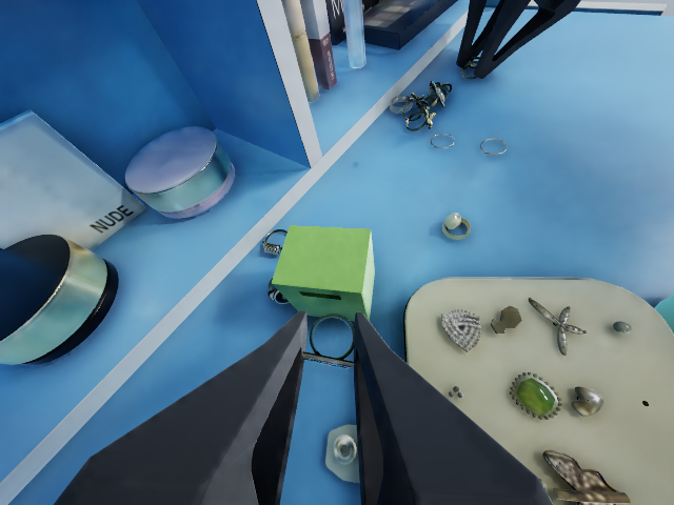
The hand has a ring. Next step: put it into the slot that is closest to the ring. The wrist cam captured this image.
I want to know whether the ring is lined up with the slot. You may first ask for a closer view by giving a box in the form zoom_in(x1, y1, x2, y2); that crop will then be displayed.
zoom_in(290, 280, 430, 420)
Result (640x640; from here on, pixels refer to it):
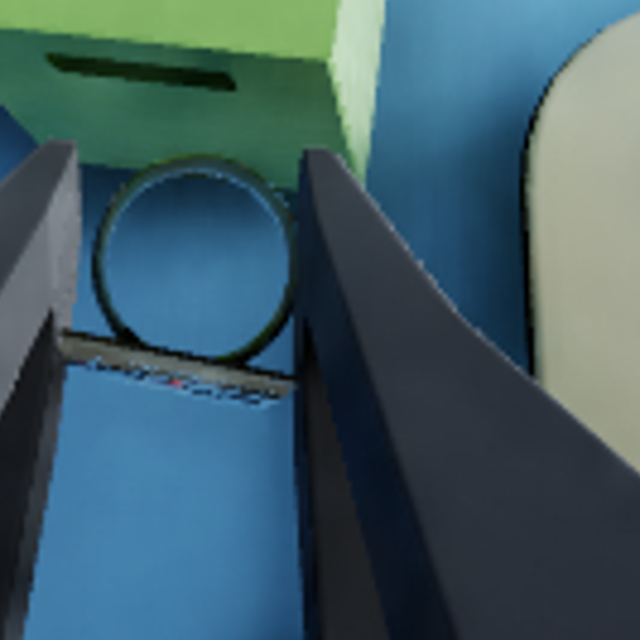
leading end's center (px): (216, 157)
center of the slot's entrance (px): (140, 72)
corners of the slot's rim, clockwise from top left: (40, 52), (231, 72), (239, 92), (55, 71)
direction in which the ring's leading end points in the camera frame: [0.18, -0.86, 0.48]
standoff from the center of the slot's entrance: 0.0091 m
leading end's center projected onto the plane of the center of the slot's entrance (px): (231, 69)
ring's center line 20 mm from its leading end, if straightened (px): (178, 376)
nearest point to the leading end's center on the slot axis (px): (122, 156)
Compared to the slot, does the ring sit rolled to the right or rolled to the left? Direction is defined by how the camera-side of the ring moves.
right
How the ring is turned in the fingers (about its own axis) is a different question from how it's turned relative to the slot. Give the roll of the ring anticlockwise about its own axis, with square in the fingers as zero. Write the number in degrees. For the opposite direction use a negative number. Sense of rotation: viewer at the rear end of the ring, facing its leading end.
-3
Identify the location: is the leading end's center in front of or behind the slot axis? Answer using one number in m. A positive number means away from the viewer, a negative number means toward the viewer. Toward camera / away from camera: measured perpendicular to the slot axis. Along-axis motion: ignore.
-0.0064
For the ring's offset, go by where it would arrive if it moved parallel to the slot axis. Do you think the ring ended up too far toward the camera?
Yes
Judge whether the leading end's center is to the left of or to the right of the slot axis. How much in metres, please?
right, 0.0093 m
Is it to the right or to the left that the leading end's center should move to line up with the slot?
left
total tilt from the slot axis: 0°
